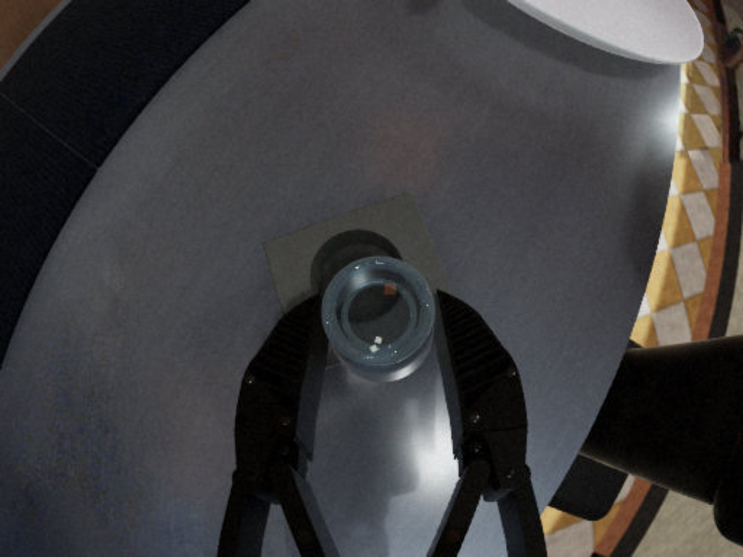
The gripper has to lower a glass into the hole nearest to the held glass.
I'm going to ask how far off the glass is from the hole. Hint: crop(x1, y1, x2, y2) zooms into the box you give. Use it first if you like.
crop(220, 170, 590, 540)
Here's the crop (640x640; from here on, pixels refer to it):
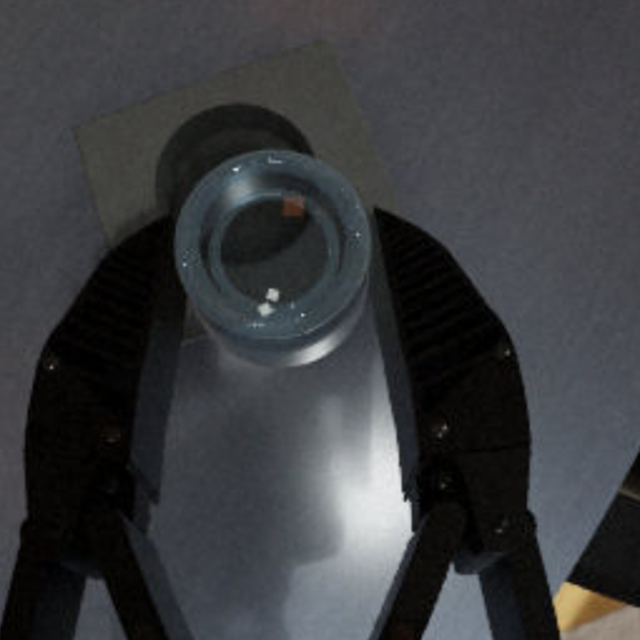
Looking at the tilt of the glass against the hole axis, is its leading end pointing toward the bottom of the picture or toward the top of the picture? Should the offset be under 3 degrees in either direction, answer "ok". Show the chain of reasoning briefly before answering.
Leading end at [279, 279]
30 mm back along its center line: [274, 253]
If it were straight, that would be at [278, 268]
The difference has a component of 15.9 px toward the top of the picture
At about 4.2 px/mm, that's 15.9 / 4.2 = 3.8 mm
Its upper end leans asin(3.8 / 30) = 7° that way, so its leading end points toward the bottom of the picture
So: down
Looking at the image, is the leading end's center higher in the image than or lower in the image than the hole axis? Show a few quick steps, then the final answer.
Leading end at [279, 279], hole at [236, 181]
Gap along the axis ≈ 11.7 mm
Pushed straight in, it lands at [279, 282]
Its miss has a component of 100.8 px toward the bottom of the picture
Scale that way ≈ 3.26 px/mm
Offset = 100.8 / 3.26 = 30.9 mm
So: lower
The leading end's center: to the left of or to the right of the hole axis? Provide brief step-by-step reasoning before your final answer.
Leading end at [279, 279], hole at [236, 181]
Gap along the axis ≈ 11.7 mm
Pushed straight in, it lands at [279, 282]
Its miss has a component of 43.4 px to the right
Scale that way ≈ 3.3 px/mm
Offset = 43.4 / 3.3 = 13.2 mm
So: right
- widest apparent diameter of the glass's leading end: 177 px
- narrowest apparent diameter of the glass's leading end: 171 px
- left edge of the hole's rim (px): [154, 182]
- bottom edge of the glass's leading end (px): [279, 367]
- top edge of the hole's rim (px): [237, 103]
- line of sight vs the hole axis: 14 degrees
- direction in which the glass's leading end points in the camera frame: [0.06, 0.34, 0.94]
